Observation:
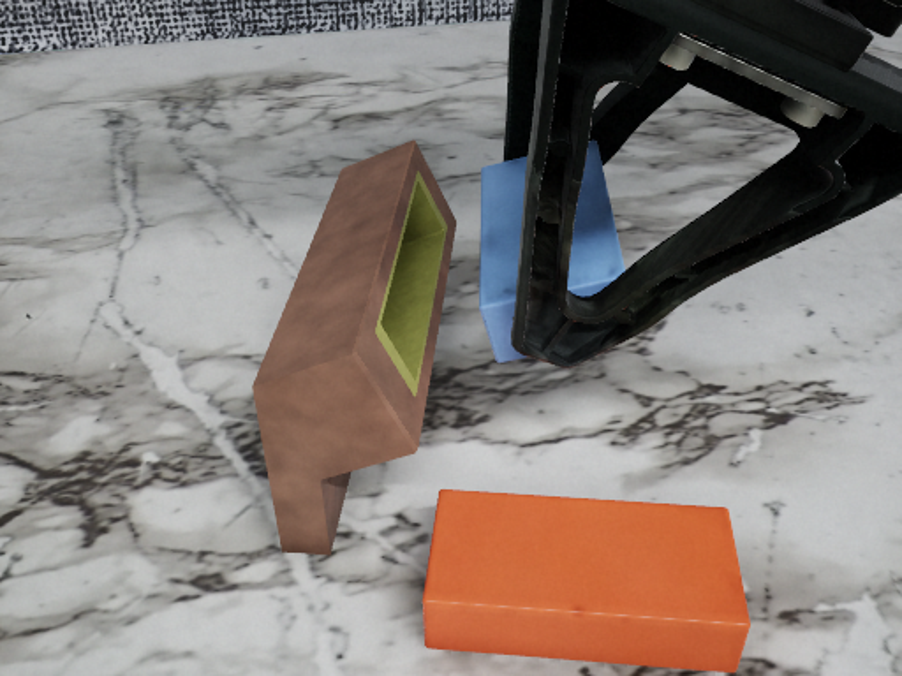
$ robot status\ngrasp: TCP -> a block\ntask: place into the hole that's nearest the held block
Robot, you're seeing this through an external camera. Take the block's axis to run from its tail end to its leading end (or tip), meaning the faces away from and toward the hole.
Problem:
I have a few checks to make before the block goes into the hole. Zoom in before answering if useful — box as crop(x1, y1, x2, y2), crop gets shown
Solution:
crop(310, 10, 740, 440)
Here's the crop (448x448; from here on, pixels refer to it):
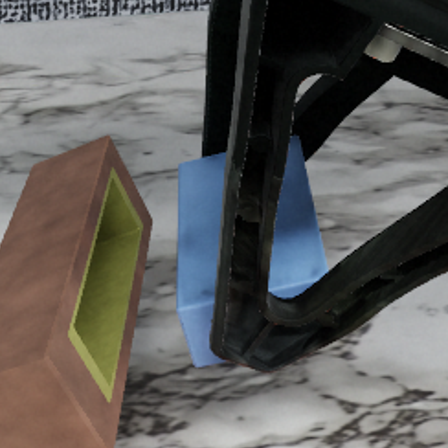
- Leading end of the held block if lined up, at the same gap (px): (181,247)
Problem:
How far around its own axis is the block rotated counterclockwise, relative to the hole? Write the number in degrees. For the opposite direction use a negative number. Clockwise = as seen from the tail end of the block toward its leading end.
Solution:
+1
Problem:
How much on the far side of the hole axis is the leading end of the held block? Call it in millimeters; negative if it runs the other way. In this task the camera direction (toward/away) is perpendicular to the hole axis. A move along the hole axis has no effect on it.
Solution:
+0.3
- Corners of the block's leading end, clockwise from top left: (177,162), (192,215), (194,369), (175,309)
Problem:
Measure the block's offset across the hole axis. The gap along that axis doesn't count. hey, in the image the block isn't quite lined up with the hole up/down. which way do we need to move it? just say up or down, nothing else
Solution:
up
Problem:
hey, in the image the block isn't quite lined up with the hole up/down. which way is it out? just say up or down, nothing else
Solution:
down
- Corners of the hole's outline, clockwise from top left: (112,176), (140,230), (110,387), (73,326)
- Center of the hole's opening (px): (111,271)
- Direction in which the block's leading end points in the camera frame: [-0.96, 0.20, 0.19]
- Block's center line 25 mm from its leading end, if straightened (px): (297,217)
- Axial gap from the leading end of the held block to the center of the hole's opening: 16.8 mm
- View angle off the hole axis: 71 degrees
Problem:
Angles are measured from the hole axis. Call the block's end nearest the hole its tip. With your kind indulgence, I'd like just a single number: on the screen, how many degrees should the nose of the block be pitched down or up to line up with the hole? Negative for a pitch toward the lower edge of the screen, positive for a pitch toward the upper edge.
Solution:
-6°
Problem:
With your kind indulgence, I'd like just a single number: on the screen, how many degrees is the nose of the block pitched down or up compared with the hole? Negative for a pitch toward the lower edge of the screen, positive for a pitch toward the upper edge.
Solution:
+6°
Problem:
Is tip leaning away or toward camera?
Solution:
toward
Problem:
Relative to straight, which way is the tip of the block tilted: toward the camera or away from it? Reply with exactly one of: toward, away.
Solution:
toward
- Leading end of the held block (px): (185,256)
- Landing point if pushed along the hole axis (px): (114,280)
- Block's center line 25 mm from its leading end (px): (302,229)
